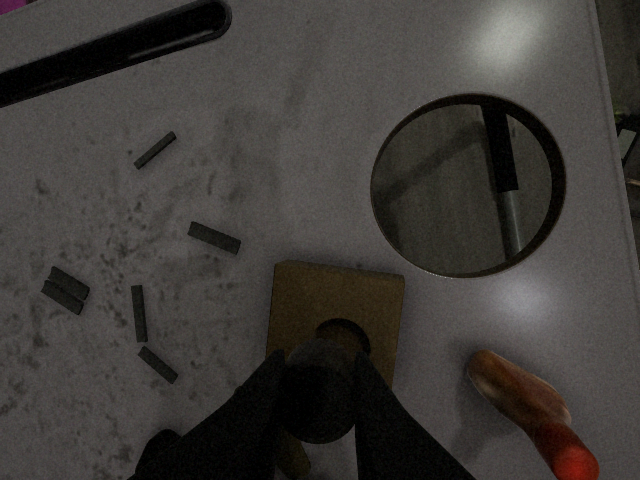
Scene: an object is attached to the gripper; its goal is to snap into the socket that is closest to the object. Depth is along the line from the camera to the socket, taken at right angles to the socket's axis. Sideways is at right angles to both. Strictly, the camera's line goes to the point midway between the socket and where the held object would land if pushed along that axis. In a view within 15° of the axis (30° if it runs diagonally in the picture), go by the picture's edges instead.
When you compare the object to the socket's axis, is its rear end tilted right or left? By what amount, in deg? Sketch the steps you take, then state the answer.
Leading end at [320, 373]
10 mm back along its center line: [318, 387]
If it were straight, that would be at [313, 387]
The difference has a component of 5.0 px right
At about 3.32 px/mm, that's 5.0 / 3.32 = 1.5 mm
Its rear end leans asin(1.5 / 10) = 9° that way, so its leading end points left
Final answer: Right, 9 deg

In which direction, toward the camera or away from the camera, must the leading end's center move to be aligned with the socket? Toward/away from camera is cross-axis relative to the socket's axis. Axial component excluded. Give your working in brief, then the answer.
Leading end at [320, 373], socket at [339, 348]
Gap along the axis ≈ 32.4 mm
Pushed straight in, it lands at [335, 341]
Its miss has a component of 4.4 px toward the camera
Scale that way ≈ 2.24 px/mm
Offset = 4.4 / 2.24 = 2.0 mm
Final answer: Away

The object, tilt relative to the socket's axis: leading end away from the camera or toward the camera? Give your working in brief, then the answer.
If it were straight, the object would be seen about 27° from end-on
It's seen about 23° from end-on
Its rear end leans 27 - 23 = 4° toward the camera, so its leading end points away from the camera
Final answer: Away

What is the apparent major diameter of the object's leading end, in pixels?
72 px

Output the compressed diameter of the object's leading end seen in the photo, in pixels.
70 px

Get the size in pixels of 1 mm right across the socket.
2.4
